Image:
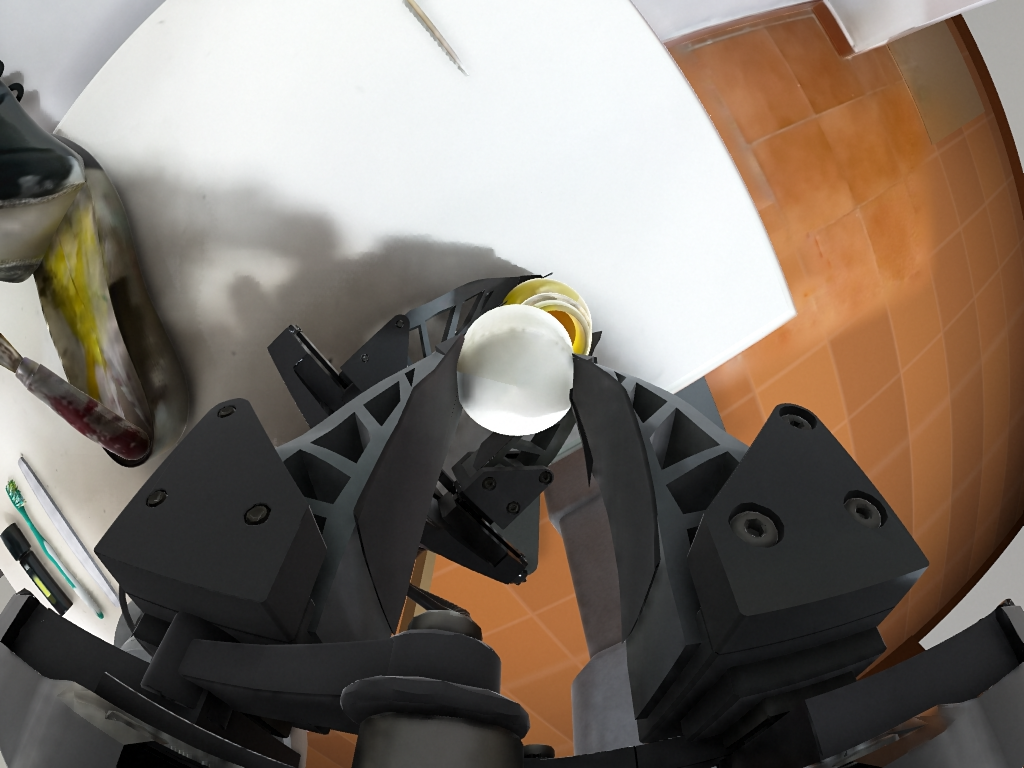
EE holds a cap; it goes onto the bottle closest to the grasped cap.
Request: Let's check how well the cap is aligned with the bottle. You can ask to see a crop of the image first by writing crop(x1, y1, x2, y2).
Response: crop(390, 200, 680, 490)
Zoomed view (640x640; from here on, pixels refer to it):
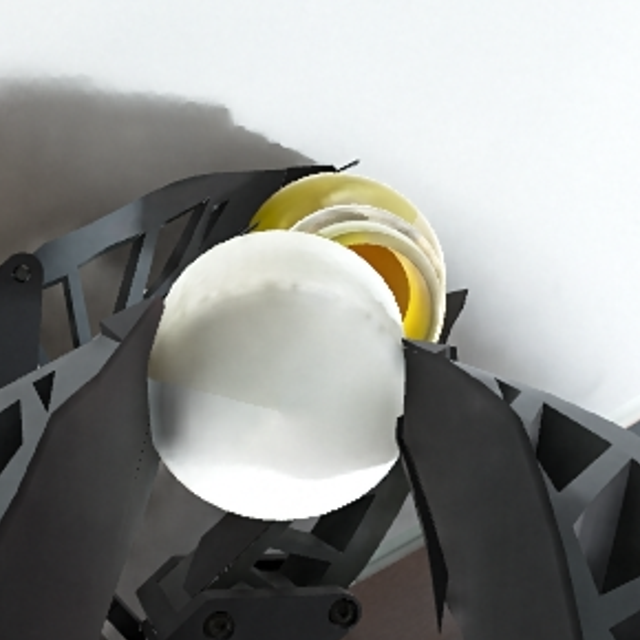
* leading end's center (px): (280,347)
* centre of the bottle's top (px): (360,308)
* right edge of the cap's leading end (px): (403,349)
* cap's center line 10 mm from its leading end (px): (279,383)
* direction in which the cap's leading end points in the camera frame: [0.02, -0.48, 0.87]
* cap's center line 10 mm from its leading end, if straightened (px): (284,364)

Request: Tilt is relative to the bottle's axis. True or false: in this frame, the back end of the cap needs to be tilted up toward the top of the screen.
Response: True

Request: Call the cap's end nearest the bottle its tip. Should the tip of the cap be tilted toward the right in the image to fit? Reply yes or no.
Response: no
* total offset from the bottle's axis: 14 mm
